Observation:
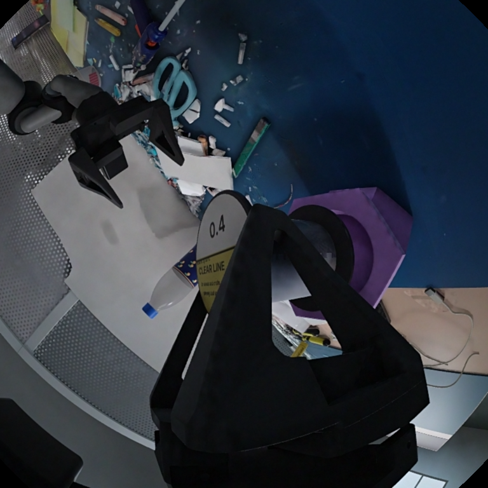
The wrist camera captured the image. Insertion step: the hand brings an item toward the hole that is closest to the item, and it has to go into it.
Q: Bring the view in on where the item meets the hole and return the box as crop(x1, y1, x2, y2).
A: crop(160, 150, 420, 410)
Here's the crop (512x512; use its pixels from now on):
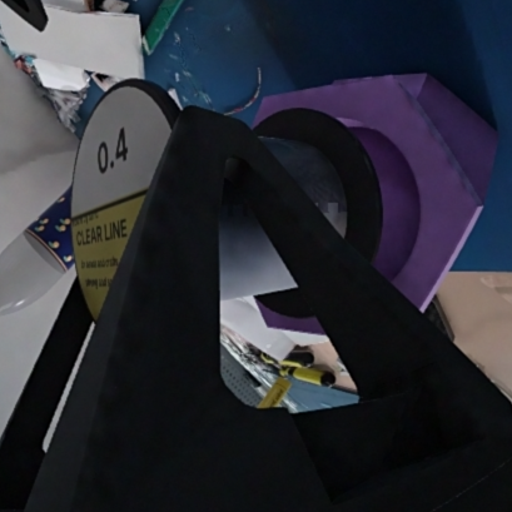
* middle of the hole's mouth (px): (329, 211)
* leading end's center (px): (294, 213)
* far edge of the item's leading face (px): (228, 216)
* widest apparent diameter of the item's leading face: 208 px
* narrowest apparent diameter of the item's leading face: 155 px
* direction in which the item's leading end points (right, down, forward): [0.86, 0.02, 0.52]
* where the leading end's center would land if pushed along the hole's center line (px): (331, 211)
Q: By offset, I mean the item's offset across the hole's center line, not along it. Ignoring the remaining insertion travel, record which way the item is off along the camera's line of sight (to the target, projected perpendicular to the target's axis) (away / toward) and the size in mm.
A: Toward, 0.9 mm
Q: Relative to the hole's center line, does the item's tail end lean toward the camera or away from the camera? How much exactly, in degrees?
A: 15° away
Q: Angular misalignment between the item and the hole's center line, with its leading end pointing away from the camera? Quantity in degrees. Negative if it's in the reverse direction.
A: -15
